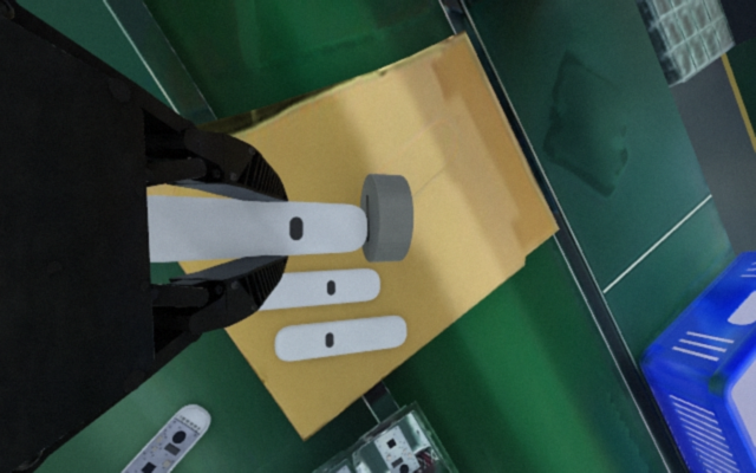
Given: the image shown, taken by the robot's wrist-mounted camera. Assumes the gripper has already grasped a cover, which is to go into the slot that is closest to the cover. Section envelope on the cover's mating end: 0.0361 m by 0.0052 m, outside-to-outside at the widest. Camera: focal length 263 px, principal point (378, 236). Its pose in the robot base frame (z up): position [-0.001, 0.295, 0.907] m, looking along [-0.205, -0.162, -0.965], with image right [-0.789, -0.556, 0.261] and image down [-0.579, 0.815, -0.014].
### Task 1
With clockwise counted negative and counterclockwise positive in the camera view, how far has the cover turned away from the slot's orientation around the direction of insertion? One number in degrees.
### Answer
-6°
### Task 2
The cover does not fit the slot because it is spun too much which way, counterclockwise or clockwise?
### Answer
clockwise
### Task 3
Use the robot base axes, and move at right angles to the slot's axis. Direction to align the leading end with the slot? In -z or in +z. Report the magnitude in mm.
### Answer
Can't tell exactly from this view: probably between 9.0 mm -z and 9.0 mm +z. A closer look or another angle would help.
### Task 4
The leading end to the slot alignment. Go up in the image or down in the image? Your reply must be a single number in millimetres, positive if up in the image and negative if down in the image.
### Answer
8.2
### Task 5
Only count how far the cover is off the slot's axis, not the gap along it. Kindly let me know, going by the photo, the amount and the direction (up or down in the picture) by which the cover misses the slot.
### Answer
Down, 8.2 mm
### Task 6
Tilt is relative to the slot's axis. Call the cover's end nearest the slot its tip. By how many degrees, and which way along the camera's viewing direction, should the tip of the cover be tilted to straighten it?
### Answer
15° toward the camera
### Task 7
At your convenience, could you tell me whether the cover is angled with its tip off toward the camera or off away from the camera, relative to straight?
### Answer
Away
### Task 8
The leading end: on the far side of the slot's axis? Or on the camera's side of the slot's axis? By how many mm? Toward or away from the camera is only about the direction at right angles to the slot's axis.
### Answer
Unclear from this view: probably between 15.0 mm to the camera's side and 4.0 mm to the far side. A closer look or another angle would help.
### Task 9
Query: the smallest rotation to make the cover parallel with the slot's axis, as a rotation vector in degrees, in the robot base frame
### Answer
[-9, 12, -1]
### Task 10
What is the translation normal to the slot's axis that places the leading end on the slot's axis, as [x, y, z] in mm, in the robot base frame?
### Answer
[5.0, -6.8, -3.4]
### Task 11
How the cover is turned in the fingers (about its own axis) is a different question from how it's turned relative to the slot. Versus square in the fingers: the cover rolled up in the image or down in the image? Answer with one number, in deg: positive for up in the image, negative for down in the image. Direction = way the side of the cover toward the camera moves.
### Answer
-1
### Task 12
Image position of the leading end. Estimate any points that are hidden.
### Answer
(367, 228)
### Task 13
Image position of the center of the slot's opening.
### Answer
(367, 218)
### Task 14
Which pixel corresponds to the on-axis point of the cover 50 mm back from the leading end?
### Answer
(307, 228)
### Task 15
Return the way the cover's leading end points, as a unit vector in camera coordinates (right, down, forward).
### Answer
[0.86, -0.02, 0.51]
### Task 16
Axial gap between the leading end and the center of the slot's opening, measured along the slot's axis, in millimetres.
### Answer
1.4 mm
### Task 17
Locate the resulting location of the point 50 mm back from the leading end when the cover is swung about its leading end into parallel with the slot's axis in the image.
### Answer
(305, 228)
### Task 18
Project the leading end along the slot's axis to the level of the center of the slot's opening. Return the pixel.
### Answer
(368, 228)
